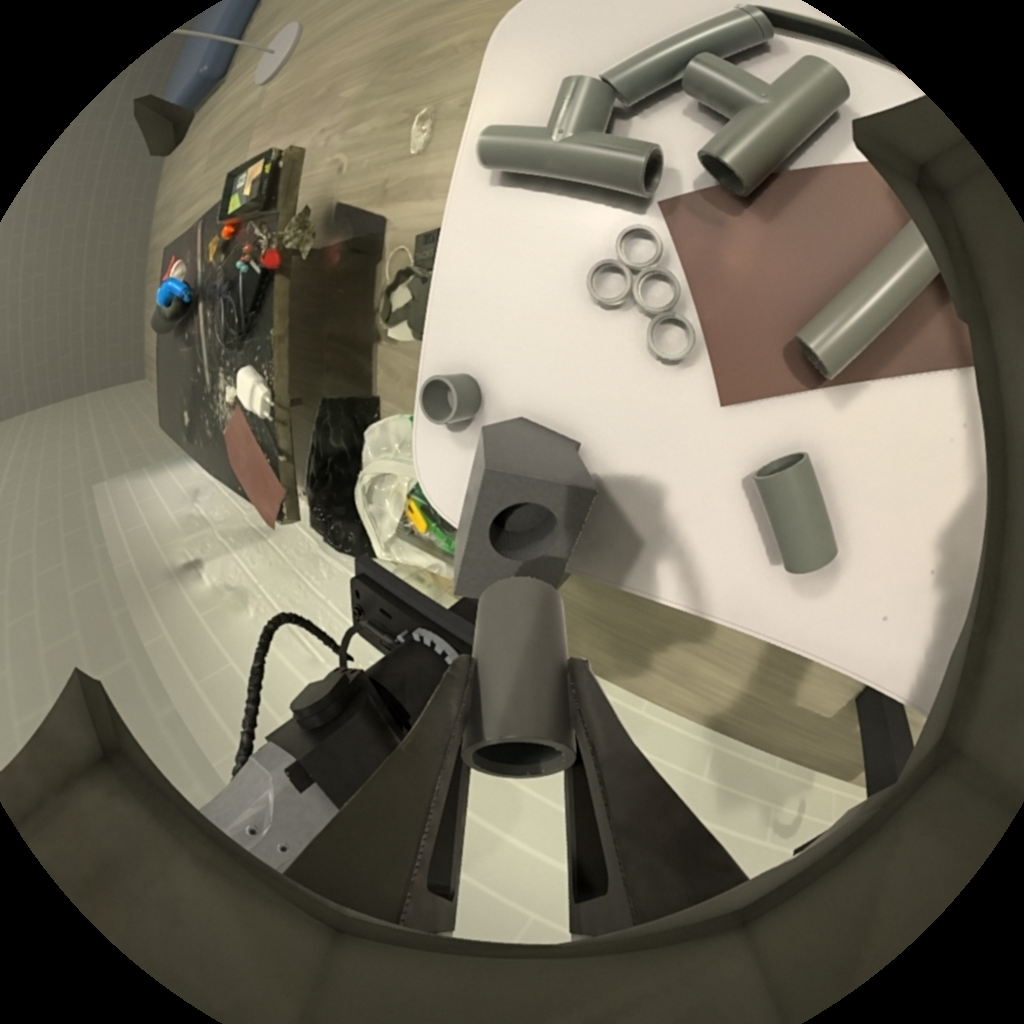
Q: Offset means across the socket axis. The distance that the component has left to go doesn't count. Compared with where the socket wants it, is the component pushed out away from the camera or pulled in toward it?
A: Pulled in
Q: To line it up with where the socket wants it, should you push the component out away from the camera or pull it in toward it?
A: Push out
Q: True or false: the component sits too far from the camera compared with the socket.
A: False
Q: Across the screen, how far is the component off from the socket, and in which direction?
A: 5.7 mm to the left
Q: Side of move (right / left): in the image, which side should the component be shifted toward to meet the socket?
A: Right
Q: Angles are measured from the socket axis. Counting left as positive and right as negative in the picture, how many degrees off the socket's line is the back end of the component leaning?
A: 7°
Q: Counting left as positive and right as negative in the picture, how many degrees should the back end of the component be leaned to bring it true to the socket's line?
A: -7°
